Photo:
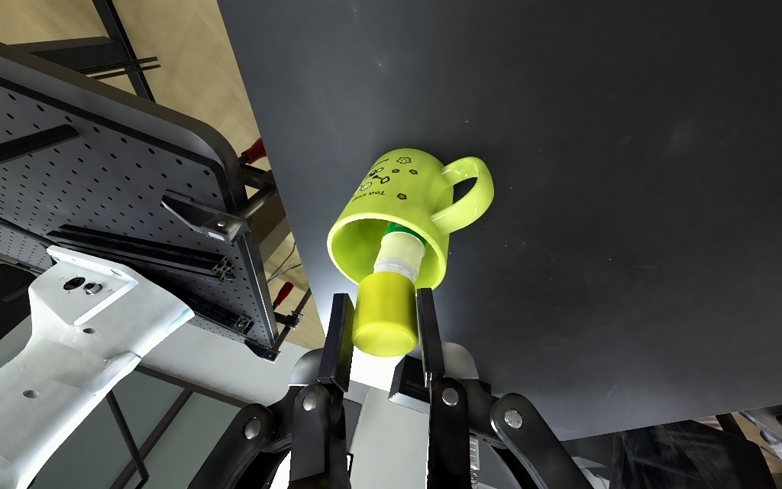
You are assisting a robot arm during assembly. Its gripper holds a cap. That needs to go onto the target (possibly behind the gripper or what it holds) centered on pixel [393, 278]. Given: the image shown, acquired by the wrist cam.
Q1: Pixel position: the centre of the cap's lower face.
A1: (386, 290)
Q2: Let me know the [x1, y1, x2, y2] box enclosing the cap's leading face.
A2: [357, 271, 414, 307]
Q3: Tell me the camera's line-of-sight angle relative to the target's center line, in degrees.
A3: 55°
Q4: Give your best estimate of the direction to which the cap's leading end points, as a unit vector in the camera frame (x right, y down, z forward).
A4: [0.01, -0.65, 0.76]
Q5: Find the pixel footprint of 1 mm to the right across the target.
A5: 1.7
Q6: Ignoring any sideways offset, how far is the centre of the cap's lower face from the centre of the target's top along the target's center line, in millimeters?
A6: 12 mm
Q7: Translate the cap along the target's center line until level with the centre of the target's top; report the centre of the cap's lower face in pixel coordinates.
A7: (392, 273)
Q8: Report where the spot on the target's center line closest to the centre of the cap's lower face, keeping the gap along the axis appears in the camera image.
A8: (388, 296)
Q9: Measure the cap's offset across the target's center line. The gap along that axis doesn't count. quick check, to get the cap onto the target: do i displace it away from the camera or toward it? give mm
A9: away from the camera, 5 mm
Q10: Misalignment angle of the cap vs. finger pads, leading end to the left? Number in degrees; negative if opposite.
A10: 0
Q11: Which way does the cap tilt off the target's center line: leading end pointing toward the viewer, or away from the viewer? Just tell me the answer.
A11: away
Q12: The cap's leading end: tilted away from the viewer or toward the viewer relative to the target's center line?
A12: away
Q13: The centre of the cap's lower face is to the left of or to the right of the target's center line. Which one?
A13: left
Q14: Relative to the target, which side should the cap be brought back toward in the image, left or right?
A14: Right
